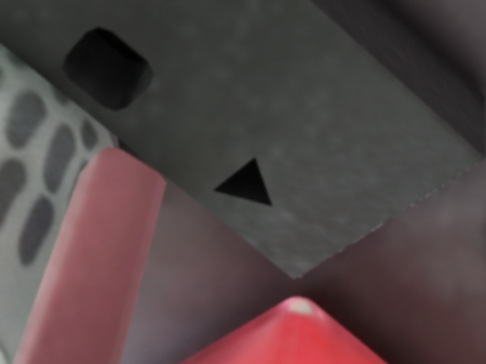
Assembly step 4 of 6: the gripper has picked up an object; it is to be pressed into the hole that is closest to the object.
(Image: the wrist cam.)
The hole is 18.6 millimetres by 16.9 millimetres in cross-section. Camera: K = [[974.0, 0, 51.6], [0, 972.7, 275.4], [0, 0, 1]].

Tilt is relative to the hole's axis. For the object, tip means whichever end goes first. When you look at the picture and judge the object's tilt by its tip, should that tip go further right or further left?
The tip should go further right.
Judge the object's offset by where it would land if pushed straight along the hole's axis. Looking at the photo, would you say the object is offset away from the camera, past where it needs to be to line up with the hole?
Yes
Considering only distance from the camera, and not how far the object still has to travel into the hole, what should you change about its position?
Move it closer to the camera
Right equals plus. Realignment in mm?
-13.0 mm
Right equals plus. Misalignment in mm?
13.0 mm
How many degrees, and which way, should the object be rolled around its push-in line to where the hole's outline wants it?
5° clockwise.
